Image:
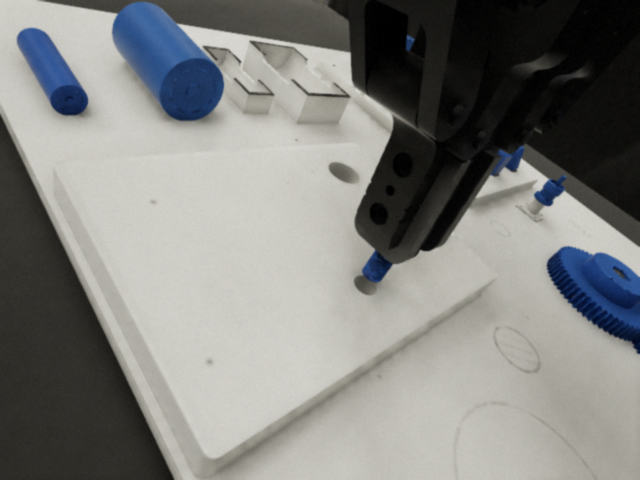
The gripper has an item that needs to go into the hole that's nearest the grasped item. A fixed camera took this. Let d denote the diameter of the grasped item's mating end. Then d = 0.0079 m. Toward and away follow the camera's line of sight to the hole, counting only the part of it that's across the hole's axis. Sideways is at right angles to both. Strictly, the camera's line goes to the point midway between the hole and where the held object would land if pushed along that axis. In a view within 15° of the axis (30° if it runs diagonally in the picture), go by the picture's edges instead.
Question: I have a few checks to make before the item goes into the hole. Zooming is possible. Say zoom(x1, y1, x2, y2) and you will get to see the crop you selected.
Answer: zoom(320, 220, 420, 320)
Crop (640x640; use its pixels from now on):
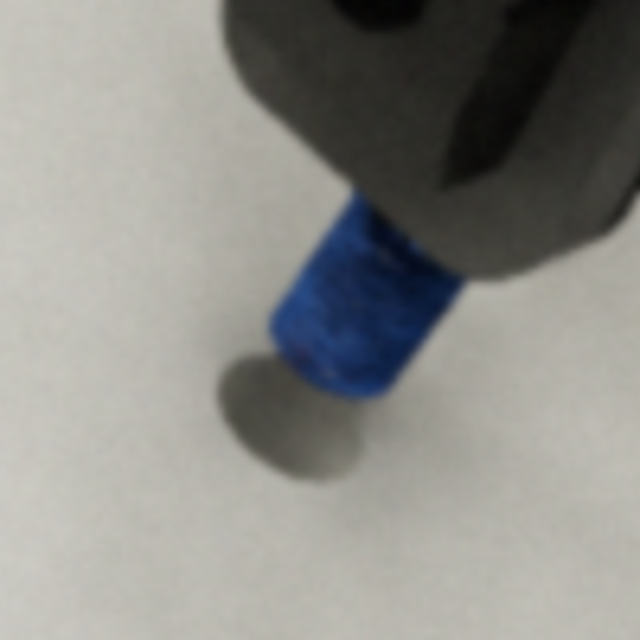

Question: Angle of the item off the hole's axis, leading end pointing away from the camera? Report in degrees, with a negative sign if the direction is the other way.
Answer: 0

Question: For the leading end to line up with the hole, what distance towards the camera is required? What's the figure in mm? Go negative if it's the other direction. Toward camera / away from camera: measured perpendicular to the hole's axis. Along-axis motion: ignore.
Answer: 3.6

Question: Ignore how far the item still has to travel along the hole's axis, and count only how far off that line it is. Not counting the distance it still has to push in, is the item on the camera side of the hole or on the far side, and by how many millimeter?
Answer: On the far side, 3.6 mm.

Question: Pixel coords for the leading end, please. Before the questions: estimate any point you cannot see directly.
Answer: (331, 350)

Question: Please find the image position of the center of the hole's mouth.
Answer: (292, 416)

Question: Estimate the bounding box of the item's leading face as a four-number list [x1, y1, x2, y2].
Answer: [268, 297, 394, 404]

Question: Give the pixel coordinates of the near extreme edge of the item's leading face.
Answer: (305, 386)

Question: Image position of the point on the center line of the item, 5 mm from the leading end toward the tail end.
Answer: (372, 292)

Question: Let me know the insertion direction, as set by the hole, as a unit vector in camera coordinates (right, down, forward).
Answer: [-0.38, 0.70, 0.61]

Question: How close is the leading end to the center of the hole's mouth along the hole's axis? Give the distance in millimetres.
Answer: 2.6 mm

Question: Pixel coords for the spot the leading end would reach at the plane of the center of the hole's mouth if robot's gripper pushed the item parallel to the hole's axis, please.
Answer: (310, 379)
